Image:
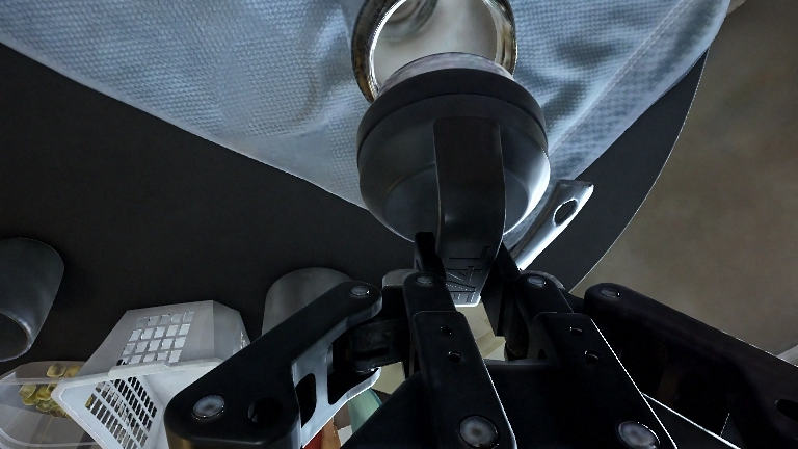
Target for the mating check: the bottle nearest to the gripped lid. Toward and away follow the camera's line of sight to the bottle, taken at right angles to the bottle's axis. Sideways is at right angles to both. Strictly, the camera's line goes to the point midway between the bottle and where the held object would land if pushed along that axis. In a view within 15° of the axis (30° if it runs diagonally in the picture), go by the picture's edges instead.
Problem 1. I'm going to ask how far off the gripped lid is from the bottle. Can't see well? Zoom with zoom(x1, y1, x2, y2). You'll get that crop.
zoom(270, 0, 670, 400)
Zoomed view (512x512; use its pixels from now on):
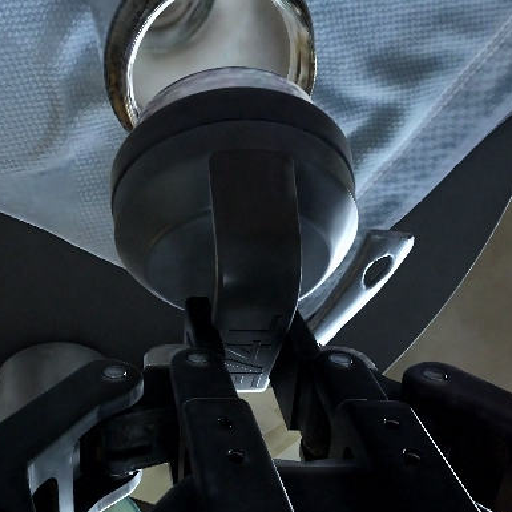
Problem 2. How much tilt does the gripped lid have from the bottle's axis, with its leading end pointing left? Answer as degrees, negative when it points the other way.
-16
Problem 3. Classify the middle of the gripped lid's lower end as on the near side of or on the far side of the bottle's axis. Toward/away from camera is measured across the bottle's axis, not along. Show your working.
Leading end at (225, 151), bottle at (221, 84)
Gap along the axis ≈ 26.8 mm
Pushed straight in, it lands at (209, 122)
Its miss has a component of 24.7 px to the far side
Scale that way ≈ 2.44 px/mm
Offset = 24.7 / 2.44 = 10.1 mm
So: Far side
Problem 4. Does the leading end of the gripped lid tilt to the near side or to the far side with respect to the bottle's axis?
Near side
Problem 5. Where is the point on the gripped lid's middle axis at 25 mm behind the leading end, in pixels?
(230, 203)
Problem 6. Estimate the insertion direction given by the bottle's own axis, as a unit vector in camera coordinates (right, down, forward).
[-0.15, -0.61, 0.78]
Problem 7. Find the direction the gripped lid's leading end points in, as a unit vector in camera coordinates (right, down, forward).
[0.00, -0.82, 0.58]
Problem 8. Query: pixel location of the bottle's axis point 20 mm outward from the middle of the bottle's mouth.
(234, 103)
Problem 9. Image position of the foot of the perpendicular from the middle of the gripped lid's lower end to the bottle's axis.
(239, 110)
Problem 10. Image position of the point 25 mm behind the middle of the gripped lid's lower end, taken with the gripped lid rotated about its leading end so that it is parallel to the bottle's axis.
(243, 185)
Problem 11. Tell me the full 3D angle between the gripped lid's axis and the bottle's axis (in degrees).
18
